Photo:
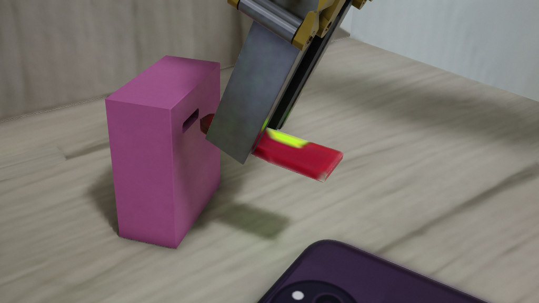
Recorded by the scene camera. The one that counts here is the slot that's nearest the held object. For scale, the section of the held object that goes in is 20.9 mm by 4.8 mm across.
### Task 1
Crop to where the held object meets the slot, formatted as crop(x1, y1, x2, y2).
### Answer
crop(120, 10, 380, 270)
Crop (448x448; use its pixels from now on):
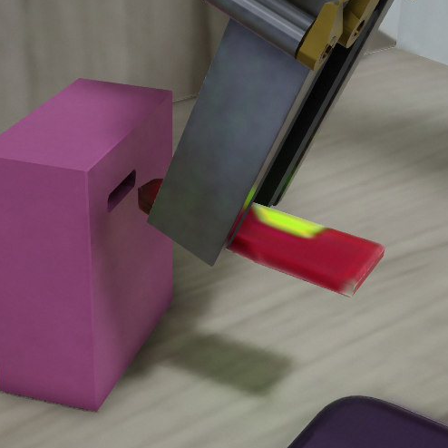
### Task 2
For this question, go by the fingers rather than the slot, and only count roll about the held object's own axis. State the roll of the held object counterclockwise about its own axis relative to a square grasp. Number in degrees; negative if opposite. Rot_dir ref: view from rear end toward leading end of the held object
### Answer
2
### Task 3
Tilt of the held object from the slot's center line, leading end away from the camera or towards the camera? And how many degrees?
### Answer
away, 6°
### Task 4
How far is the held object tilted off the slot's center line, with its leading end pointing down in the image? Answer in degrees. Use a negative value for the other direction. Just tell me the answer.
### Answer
-9
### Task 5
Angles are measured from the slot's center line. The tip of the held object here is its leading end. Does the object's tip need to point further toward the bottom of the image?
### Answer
Yes
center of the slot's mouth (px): (122, 190)
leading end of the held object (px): (142, 189)
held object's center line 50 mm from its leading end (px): (298, 244)
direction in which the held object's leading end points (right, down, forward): [-0.89, -0.32, 0.31]
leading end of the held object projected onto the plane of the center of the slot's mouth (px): (121, 185)
